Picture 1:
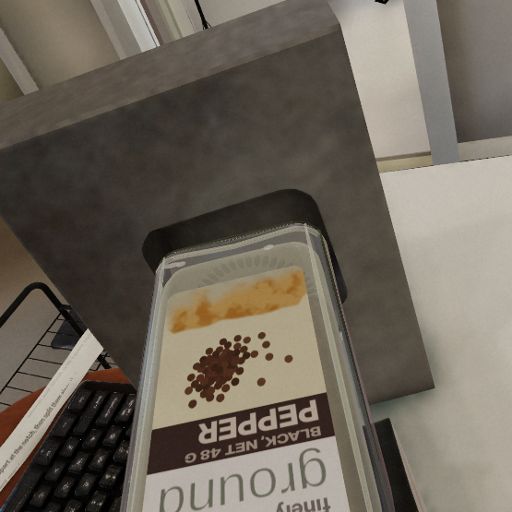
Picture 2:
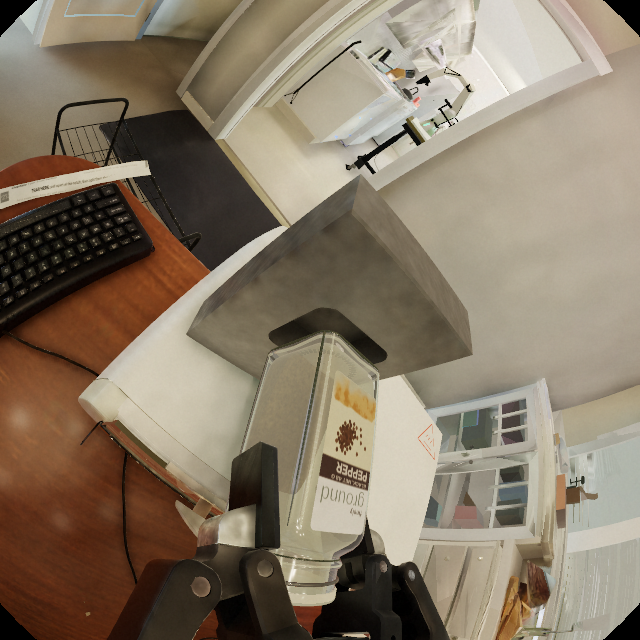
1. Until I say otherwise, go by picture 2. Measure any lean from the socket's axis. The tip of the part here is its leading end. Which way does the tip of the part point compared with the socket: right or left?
Left
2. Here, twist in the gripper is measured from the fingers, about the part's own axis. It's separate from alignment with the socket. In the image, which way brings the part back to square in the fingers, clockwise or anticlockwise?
anticlockwise
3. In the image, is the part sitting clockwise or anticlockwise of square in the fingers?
clockwise
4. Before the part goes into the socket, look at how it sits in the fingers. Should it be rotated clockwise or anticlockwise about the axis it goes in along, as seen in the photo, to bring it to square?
It should be rotated anticlockwise.
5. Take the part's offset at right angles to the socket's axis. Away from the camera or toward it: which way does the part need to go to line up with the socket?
toward
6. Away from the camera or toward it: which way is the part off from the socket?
away
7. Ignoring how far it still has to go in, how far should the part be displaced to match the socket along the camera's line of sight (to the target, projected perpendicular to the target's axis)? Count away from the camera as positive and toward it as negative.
-1 mm
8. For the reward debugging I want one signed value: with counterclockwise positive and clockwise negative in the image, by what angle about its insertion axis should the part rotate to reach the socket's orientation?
4.7°
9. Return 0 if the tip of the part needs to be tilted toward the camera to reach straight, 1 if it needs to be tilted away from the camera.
0
